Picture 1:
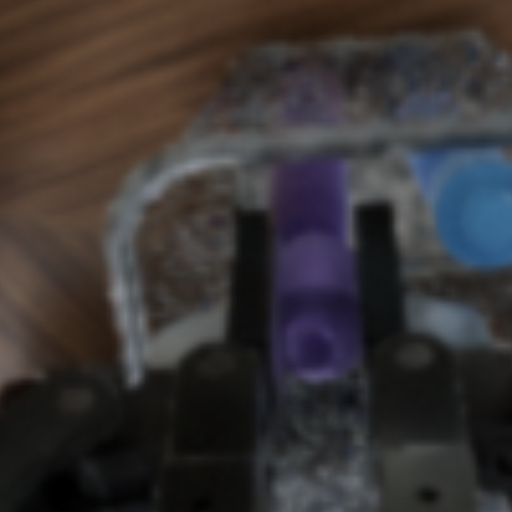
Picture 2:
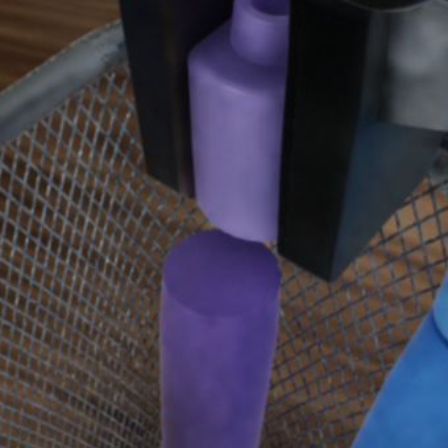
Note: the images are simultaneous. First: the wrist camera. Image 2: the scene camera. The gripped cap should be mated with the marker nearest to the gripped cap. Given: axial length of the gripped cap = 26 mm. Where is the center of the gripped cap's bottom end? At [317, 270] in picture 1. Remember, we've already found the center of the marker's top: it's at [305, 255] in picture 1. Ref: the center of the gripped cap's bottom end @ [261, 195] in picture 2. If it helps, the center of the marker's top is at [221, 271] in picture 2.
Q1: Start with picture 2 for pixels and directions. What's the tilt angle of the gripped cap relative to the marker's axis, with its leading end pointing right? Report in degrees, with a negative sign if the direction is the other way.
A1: 1

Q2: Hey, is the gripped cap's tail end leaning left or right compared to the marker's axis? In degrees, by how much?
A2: 1 degree left

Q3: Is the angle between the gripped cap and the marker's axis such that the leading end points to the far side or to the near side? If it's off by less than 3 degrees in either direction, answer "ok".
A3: ok

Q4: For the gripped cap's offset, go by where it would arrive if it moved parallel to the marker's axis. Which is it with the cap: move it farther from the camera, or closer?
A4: Move it closer to the camera, 1.7 mm.

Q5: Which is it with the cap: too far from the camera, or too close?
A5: Too far from the camera, 1.7 mm.

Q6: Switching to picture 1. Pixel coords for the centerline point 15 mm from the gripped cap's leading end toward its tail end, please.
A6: [316, 314]

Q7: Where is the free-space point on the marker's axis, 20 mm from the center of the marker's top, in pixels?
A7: [306, 308]

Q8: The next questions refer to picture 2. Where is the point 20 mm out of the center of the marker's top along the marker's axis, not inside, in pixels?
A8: [233, 156]

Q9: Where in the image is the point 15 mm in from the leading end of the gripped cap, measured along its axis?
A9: [273, 92]

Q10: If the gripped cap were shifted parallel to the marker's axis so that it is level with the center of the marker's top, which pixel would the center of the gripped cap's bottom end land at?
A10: [251, 265]

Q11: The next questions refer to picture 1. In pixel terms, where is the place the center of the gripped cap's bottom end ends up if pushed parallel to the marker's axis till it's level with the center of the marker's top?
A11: [316, 238]

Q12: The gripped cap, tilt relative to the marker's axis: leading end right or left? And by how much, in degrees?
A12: 1 degree right
